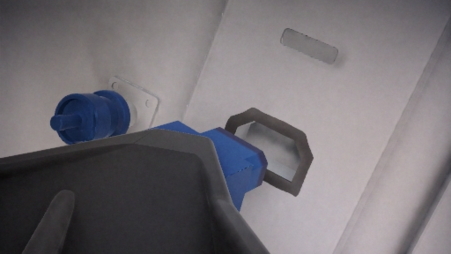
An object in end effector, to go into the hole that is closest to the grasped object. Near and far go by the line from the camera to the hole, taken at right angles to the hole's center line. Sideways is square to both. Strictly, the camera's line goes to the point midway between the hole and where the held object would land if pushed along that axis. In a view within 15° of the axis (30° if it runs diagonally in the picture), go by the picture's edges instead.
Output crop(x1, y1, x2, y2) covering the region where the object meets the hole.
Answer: crop(150, 60, 330, 240)
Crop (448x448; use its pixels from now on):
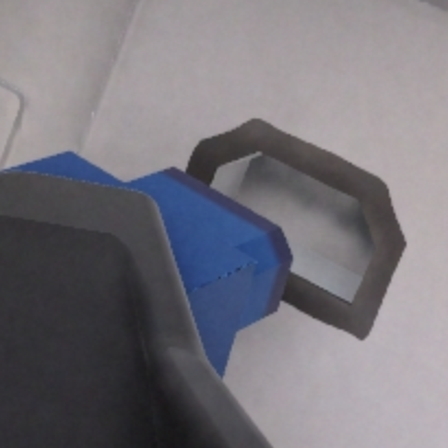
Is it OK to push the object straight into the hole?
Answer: No. Swing the object's back end 19 deg toward the camera, pivoting on its leading end. Shift the object 1.6 mm down in the image and 2.4 mm toward the camera. Then guide it straight in.
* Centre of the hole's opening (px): (288, 219)
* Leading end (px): (216, 232)
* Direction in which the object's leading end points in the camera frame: [0.62, -0.21, 0.76]
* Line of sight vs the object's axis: 41 deg
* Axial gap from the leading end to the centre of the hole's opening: 13.4 mm
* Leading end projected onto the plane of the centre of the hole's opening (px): (261, 214)
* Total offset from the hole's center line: 2.8 mm
